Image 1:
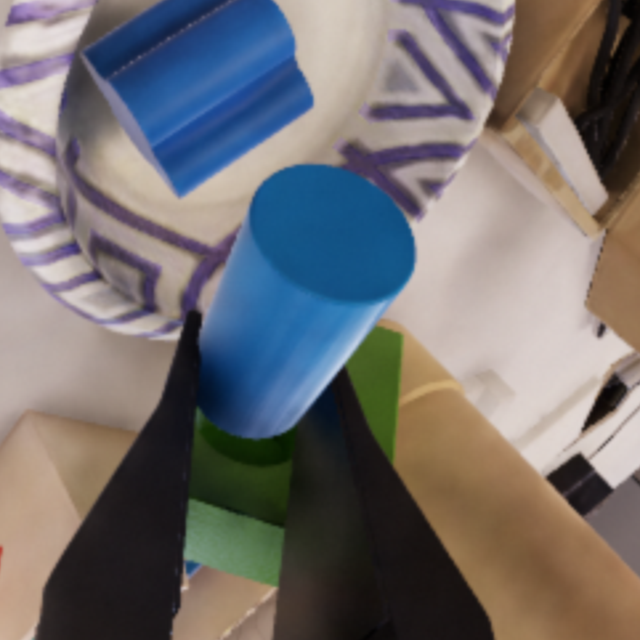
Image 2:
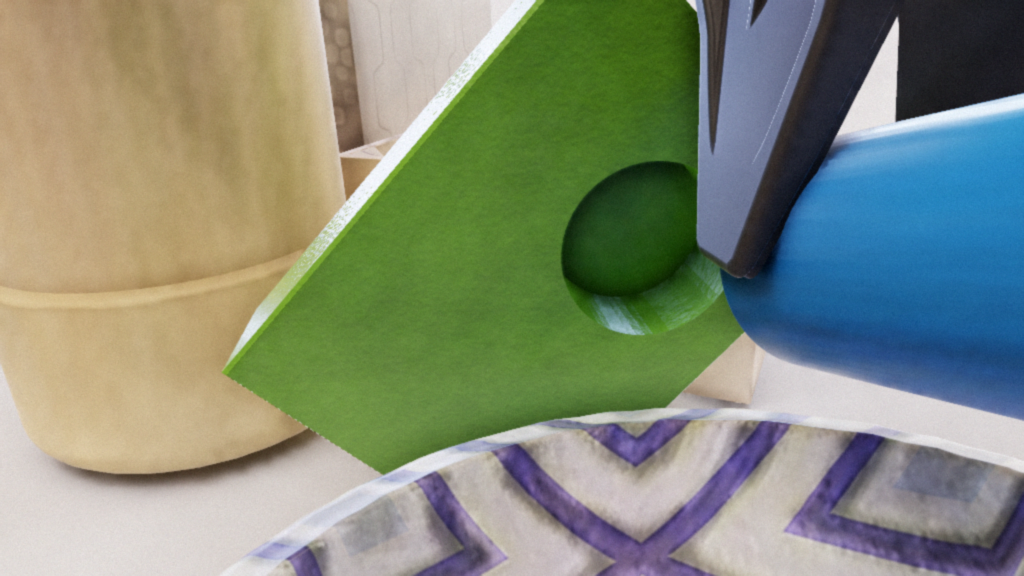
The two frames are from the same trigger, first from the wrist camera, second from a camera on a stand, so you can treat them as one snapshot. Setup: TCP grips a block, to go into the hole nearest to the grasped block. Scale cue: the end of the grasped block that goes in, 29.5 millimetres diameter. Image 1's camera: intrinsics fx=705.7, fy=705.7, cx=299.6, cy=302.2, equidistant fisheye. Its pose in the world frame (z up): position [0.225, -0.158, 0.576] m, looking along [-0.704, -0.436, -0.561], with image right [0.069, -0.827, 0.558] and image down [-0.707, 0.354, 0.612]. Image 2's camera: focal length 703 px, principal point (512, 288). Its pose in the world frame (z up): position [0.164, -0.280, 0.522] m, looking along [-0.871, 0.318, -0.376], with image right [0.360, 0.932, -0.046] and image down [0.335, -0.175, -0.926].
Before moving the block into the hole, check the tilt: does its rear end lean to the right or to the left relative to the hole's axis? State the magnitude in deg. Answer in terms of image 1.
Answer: 6 deg right

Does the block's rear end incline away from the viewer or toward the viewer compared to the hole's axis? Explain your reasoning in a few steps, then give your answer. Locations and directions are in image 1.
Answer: If it were straight, the block would be seen about 48° from end-on
It's seen about 29° from end-on
Its rear end leans 48 - 29 = 19° toward the viewer, so its leading end points away from the viewer
Answer: toward

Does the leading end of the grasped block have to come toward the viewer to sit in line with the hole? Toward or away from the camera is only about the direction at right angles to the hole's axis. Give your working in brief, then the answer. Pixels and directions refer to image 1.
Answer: Image 1: leading end at (249, 380), hole at (251, 421)
Image 2: leading end at (817, 255), hole at (651, 252)
Let g be the gap along the axis, d the offset away from image 1's camera, and s the offset to the right in image 1
s ≈ -3.8 mm
In image 1 it looks 8.9 mm out along the axis: 0.7 g + 0.71 d + 0.01 s = 8.9
In image 2 it looks 15.4 mm across the axis (right is positive): -1.0 d - 0.07 s = 15.4
Solving: g = 28.1 mm, d = -15.1 mm
Answer: no

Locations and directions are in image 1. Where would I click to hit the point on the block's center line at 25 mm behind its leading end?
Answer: (279, 327)

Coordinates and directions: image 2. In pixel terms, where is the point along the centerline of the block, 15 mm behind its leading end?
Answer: (907, 256)

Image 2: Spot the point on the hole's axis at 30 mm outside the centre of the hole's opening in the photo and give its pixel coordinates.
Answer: (719, 325)

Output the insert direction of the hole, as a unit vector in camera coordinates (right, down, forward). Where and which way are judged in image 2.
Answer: [-0.12, -0.37, 0.92]

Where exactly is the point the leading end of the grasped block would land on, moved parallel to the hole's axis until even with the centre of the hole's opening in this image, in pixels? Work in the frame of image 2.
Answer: (730, 200)

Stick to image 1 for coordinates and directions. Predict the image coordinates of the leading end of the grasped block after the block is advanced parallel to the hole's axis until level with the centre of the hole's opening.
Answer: (224, 456)

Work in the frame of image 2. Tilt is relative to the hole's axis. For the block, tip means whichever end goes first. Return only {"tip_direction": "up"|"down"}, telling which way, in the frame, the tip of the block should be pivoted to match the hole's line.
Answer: {"tip_direction": "up"}

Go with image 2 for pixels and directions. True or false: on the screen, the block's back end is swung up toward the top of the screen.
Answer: True
